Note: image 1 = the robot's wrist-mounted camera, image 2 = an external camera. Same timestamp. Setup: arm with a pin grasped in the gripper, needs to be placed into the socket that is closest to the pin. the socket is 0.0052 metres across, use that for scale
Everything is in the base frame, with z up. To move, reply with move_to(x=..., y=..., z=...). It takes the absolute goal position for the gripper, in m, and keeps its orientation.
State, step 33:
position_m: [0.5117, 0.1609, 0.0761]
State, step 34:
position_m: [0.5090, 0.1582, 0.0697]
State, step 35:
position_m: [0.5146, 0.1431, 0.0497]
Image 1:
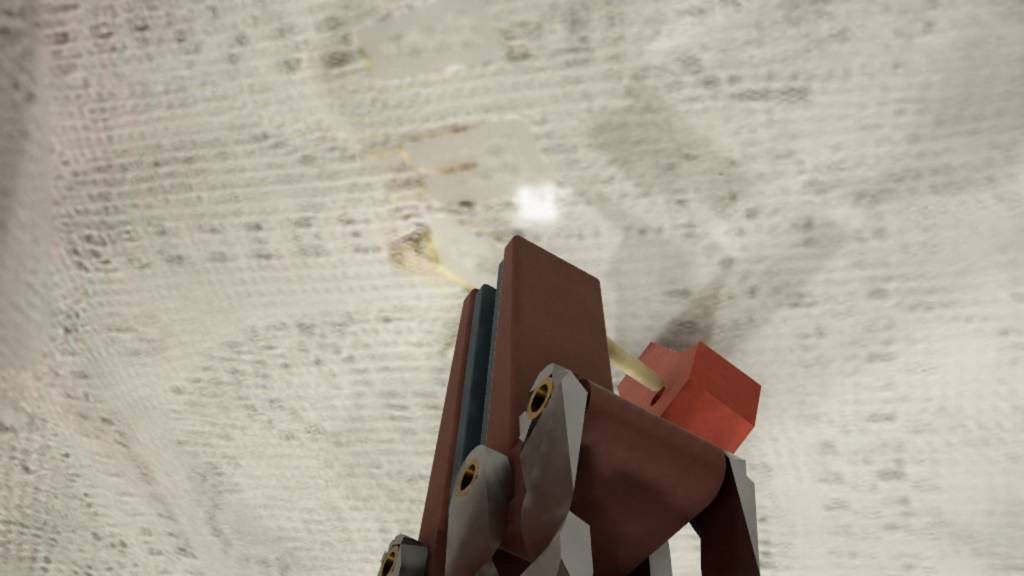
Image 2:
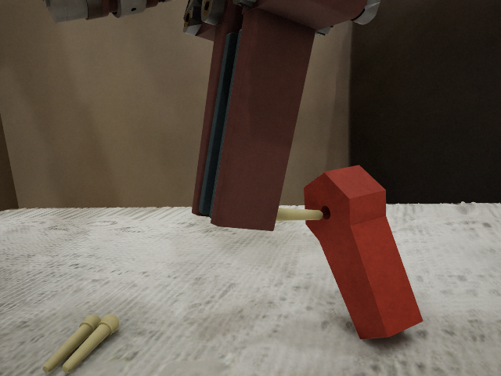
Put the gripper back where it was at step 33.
move_to(x=0.5117, y=0.1609, z=0.0761)
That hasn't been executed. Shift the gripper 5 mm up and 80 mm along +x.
move_to(x=0.5946, y=0.1431, z=0.0547)
